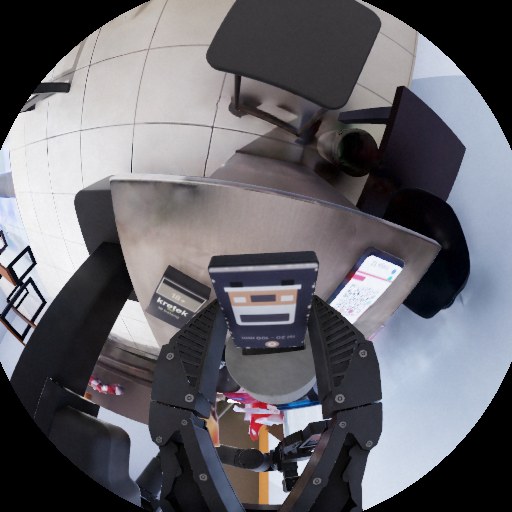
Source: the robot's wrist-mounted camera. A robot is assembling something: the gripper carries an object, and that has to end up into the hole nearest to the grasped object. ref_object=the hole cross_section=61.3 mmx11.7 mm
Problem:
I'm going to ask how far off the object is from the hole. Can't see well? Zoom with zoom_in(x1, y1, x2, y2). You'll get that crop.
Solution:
zoom_in(190, 230, 340, 380)
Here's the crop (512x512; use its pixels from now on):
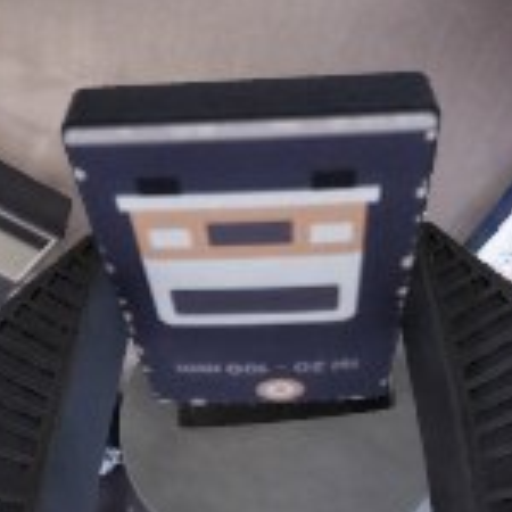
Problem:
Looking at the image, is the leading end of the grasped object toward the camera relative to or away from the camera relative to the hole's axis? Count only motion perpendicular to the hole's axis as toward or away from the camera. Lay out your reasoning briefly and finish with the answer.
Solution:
Leading end at (269, 388), hole at (285, 403)
Gap along the axis ≈ 16.2 mm
Pushed straight in, it lands at (277, 413)
Its miss has a component of 8.0 px toward the camera
Scale that way ≈ 3.09 px/mm
Offset = 8.0 / 3.09 = 2.6 mm
Final answer: toward
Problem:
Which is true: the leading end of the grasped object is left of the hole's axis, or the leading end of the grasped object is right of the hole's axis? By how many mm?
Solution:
2.8 mm left
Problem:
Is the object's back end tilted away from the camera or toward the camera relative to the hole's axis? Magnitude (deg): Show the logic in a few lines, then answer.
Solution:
If it were straight, the object would be seen about 28° from end-on
It's seen about 27° from end-on
Its back end leans 28 - 27 = 1° toward the camera, so its leading end points away from the camera
Final answer: 1 degree toward
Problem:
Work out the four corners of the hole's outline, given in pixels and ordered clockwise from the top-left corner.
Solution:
(179, 393), (390, 372), (396, 408), (177, 428)
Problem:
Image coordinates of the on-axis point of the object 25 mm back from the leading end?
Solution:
(266, 340)
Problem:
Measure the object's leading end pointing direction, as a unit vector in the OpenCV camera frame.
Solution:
[0.09, 0.80, 0.60]
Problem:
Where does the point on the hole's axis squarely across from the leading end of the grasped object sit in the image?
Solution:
(278, 377)
